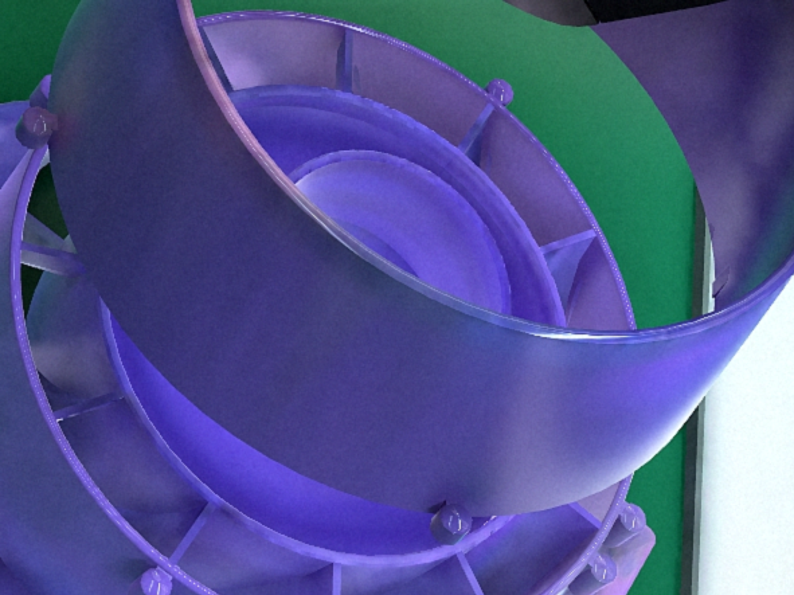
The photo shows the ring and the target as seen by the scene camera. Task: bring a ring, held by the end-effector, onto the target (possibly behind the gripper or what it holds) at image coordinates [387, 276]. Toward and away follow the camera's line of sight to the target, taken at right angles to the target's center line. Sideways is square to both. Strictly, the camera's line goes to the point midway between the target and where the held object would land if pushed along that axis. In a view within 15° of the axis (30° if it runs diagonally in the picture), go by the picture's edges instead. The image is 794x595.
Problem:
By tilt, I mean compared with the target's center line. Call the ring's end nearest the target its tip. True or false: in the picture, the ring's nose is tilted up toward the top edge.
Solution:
False
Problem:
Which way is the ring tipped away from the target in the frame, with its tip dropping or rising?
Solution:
dropping
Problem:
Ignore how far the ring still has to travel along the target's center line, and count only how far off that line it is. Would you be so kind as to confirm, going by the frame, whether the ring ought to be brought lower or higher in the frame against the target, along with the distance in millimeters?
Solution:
Lower, 9 mm
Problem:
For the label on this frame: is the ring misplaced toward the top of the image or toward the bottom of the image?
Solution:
Top
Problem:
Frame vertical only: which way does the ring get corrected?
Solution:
Toward the bottom
